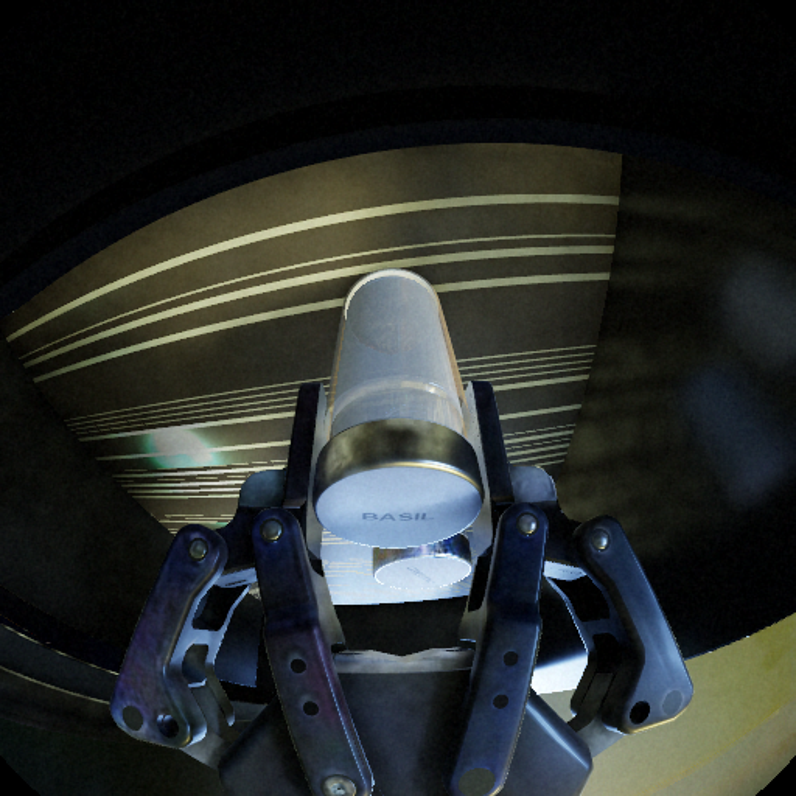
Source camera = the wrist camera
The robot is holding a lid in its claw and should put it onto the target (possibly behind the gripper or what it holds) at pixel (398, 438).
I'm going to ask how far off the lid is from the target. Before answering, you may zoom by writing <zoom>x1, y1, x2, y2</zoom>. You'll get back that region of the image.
<zoom>230, 370, 500, 640</zoom>
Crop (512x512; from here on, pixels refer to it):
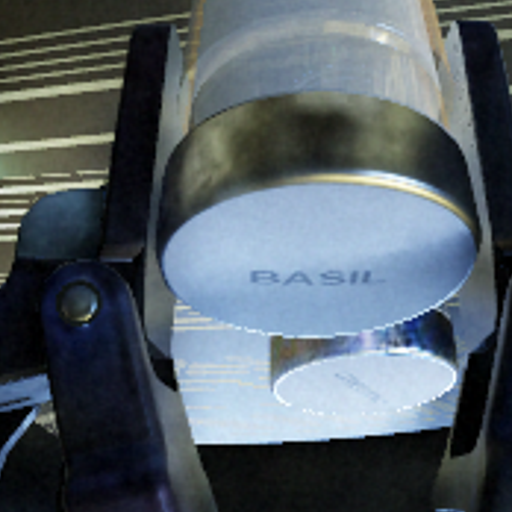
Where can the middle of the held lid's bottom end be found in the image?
(316, 192)
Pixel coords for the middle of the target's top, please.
(317, 130)
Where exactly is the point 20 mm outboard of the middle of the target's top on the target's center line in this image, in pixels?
(323, 241)
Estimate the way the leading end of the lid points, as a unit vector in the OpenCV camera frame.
[-0.04, -0.68, 0.73]
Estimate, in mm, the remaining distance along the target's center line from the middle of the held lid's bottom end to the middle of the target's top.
10.2 mm
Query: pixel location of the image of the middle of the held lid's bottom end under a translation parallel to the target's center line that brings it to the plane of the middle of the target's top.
(313, 139)
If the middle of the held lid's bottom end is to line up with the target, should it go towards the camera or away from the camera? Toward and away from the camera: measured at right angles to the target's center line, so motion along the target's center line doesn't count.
Towards
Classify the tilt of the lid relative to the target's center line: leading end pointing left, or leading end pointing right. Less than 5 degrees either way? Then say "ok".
ok
